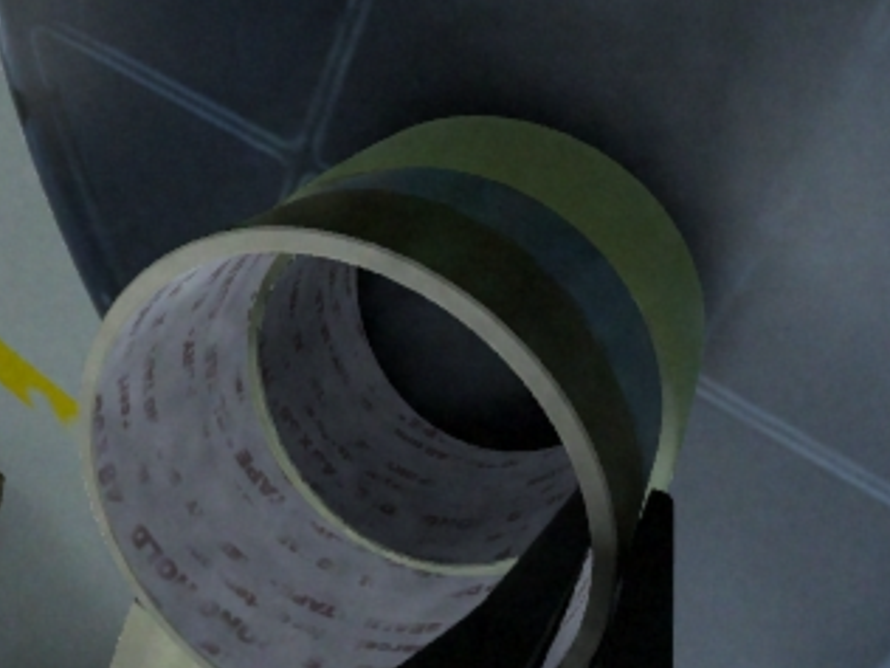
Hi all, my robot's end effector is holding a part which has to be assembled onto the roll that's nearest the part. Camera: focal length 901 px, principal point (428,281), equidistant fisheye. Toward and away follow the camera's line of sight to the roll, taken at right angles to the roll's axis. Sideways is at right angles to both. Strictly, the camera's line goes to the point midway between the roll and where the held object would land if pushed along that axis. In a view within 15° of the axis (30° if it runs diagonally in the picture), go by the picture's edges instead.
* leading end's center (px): (431,395)
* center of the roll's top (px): (425,412)
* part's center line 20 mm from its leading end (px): (390,441)
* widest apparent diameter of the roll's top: 492 px
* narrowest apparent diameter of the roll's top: 396 px
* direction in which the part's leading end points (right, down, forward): [0.35, -0.27, 0.90]
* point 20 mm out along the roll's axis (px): (384,467)
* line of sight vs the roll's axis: 38°
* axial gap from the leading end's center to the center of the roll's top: 5 mm
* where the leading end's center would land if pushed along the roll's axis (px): (441,382)
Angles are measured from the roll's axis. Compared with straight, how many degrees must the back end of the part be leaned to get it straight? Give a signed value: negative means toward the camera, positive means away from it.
+6°
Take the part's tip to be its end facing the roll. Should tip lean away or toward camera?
toward
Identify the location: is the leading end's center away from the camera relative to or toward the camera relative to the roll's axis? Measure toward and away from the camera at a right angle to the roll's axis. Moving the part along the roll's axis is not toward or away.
toward
